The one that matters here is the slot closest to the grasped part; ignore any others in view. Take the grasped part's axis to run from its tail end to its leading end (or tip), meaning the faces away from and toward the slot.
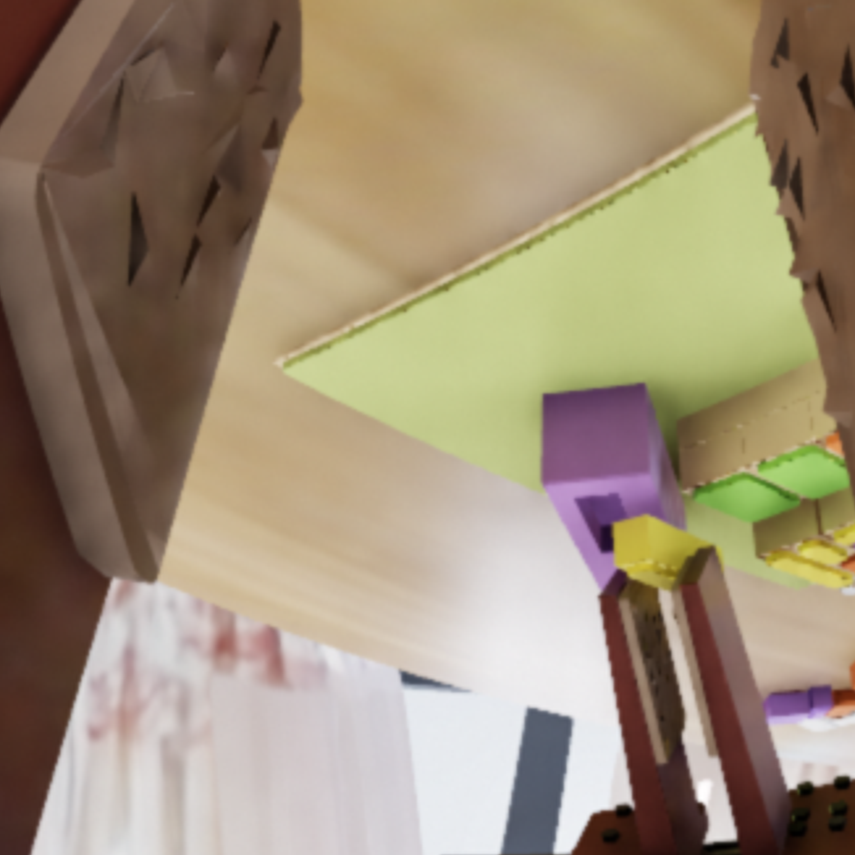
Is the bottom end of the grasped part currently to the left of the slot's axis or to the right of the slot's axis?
right
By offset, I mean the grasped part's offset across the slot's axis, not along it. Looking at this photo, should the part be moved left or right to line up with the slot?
It should be moved left.
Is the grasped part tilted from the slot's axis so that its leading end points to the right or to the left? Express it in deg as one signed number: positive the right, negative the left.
-1
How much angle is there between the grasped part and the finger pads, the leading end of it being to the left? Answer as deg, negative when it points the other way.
0
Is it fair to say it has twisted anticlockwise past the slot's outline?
Yes
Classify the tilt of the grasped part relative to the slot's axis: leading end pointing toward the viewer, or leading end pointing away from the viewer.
toward
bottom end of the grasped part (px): [669, 536]
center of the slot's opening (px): [609, 525]
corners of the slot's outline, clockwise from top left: [573, 497], [617, 493], [641, 549], [601, 553]
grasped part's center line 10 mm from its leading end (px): [672, 580]
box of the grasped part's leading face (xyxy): [612, 514, 721, 556]
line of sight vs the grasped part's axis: 72°
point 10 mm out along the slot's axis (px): [610, 567]
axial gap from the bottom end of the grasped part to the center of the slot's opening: 4 mm
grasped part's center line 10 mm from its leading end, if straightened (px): [671, 579]
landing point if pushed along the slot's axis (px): [668, 521]
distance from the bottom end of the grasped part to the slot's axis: 12 mm
